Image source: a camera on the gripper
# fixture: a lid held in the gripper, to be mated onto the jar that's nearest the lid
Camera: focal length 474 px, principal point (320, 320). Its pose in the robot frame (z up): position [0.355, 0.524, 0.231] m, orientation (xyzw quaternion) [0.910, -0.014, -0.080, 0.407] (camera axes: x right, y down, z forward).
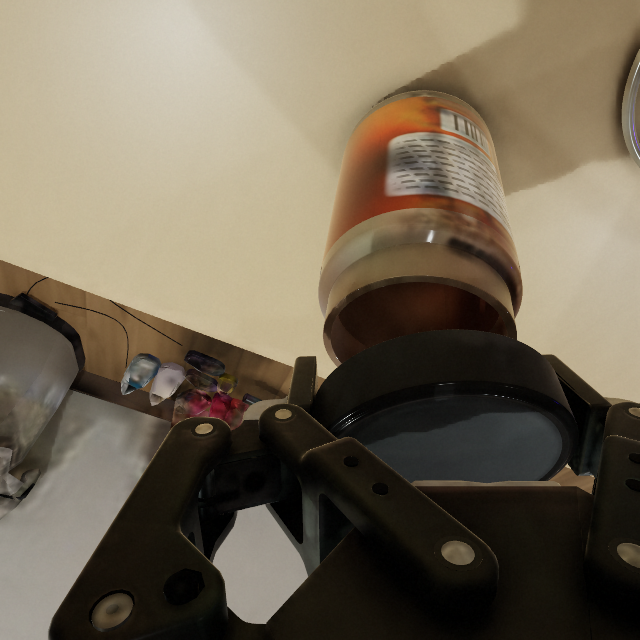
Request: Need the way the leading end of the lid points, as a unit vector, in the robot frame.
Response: [-0.14, -0.05, -0.99]
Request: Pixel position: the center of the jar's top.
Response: (416, 345)
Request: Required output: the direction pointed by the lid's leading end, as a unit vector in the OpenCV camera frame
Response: [0.00, -0.71, 0.71]
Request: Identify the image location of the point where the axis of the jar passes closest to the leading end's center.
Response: (416, 411)
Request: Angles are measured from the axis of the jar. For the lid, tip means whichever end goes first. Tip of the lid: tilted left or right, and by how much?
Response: Left by 8°
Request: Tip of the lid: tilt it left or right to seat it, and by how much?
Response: Right by 8°
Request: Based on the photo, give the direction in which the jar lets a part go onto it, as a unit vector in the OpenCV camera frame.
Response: [0.13, -0.74, 0.66]
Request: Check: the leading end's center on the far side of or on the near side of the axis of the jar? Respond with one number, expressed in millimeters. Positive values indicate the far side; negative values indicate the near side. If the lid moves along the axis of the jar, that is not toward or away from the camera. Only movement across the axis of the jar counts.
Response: -0.4
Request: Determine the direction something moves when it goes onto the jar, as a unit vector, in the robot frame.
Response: [0.00, 0.00, -1.00]
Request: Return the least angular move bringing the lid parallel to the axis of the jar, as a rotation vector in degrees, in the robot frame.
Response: [3, -8, 0]
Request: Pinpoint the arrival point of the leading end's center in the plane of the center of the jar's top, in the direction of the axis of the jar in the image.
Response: (430, 344)
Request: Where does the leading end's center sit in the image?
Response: (431, 411)
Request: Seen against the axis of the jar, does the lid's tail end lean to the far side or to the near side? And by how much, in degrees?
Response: 2 degrees to the near side
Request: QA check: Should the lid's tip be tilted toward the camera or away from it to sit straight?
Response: The tip should be tilted 2° toward the camera.
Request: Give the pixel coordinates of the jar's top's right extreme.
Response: (517, 345)
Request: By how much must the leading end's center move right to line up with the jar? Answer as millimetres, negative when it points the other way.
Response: -4.7
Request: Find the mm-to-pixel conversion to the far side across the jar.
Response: 1.8
